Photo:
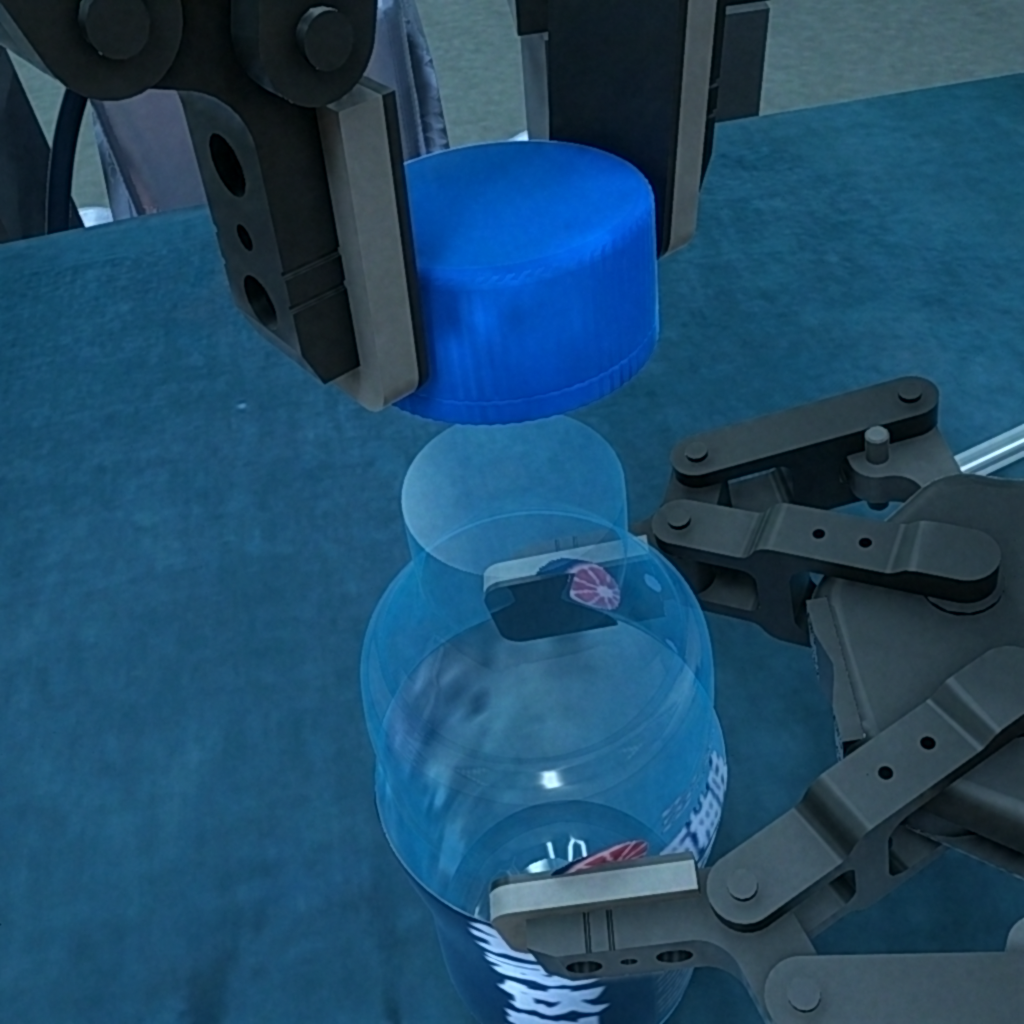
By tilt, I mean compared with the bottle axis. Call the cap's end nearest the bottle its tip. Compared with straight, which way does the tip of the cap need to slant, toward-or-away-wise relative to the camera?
Away from the camera
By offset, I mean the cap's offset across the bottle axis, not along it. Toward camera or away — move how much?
5 mm toward the camera.
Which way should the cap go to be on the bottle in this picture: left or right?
left
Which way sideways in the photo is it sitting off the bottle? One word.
right
